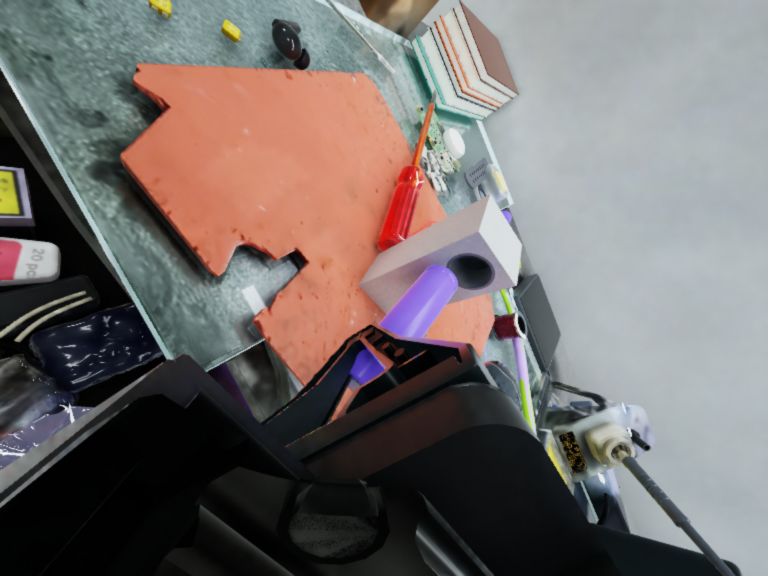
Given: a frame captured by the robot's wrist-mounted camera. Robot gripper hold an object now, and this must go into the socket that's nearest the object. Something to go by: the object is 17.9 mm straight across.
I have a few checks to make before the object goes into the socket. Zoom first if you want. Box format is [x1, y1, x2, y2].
[400, 230, 550, 380]
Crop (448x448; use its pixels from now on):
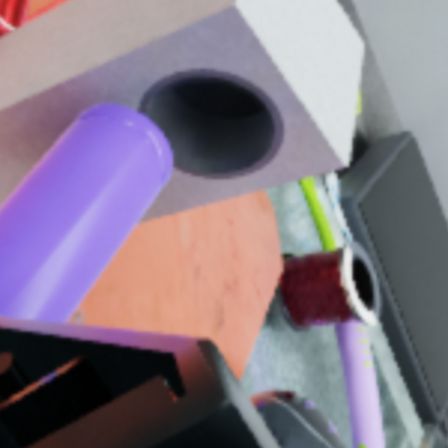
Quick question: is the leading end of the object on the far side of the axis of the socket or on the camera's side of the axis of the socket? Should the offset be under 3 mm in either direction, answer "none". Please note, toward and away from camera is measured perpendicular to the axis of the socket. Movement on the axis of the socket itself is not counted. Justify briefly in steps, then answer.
Leading end at (125, 145), socket at (208, 126)
Gap along the axis ≈ 4.3 mm
Pushed straight in, it lands at (131, 128)
Its miss has a component of 24.4 px away from the camera
Scale that way ≈ 4.51 px/mm
Offset = 24.4 / 4.51 = 5.4 mm
Final answer: Far side
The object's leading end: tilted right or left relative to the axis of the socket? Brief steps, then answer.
Leading end at (125, 145)
30 mm back along its center line: (30, 264)
If it were straight, that would be at (72, 281)
The difference has a component of 45.0 px left
At about 6.95 px/mm, that's 45.0 / 6.95 = 6.5 mm
Its rear end leans asin(6.5 / 30) = 13° that way, so its leading end points right
Final answer: Right
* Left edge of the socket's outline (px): (146, 107)
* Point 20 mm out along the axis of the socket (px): (182, 213)
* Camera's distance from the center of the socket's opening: 14.0 cm
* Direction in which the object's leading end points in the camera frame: [0.58, -0.60, 0.55]
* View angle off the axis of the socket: 41°
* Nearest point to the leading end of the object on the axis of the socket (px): (202, 144)
